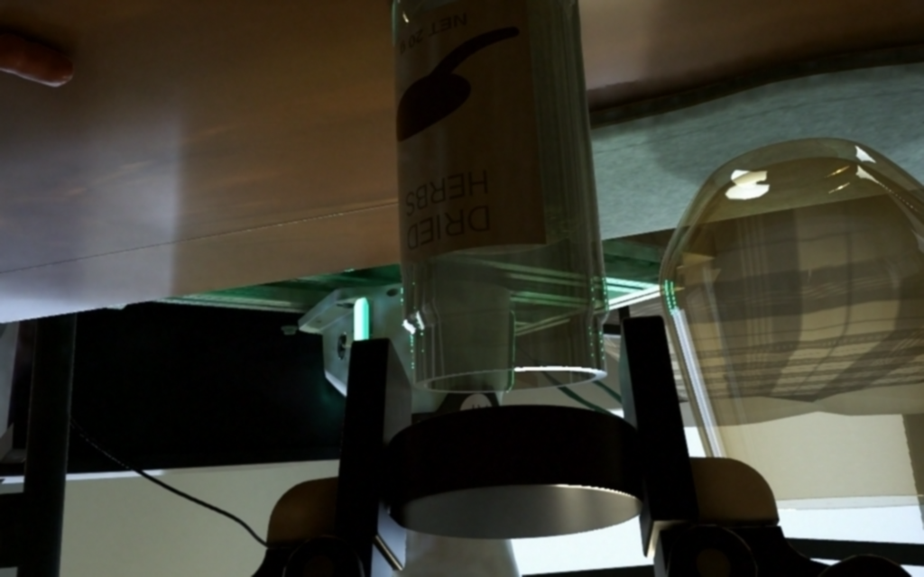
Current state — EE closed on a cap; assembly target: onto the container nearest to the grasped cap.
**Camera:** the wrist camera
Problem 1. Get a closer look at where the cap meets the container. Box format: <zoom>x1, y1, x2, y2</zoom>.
<zoom>260, 97, 740, 577</zoom>
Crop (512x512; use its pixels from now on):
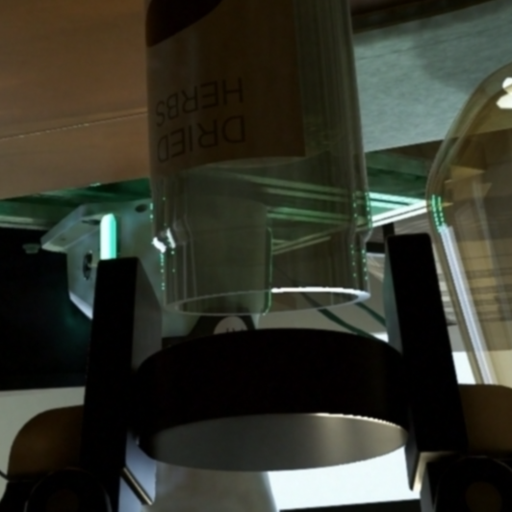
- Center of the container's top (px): (266, 303)
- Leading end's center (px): (269, 372)
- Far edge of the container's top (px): (267, 313)
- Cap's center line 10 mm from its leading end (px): (273, 433)
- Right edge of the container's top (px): (370, 297)
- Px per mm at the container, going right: 5.3
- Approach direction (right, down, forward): [-0.05, -0.97, 0.24]
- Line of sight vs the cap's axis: 73°
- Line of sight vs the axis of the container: 83°
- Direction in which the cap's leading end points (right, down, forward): [-0.02, -0.88, 0.48]
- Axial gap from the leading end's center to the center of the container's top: 13 mm
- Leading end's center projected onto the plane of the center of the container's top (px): (264, 293)
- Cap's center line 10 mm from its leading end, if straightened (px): (274, 435)

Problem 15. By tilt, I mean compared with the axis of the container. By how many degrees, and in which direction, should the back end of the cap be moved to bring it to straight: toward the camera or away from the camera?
15°, away from the camera

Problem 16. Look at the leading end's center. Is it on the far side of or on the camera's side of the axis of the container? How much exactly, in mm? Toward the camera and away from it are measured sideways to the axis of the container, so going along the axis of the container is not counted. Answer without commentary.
Camera's side, 14 mm

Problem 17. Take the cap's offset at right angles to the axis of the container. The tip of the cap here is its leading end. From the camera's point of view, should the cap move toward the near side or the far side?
Toward the far side.
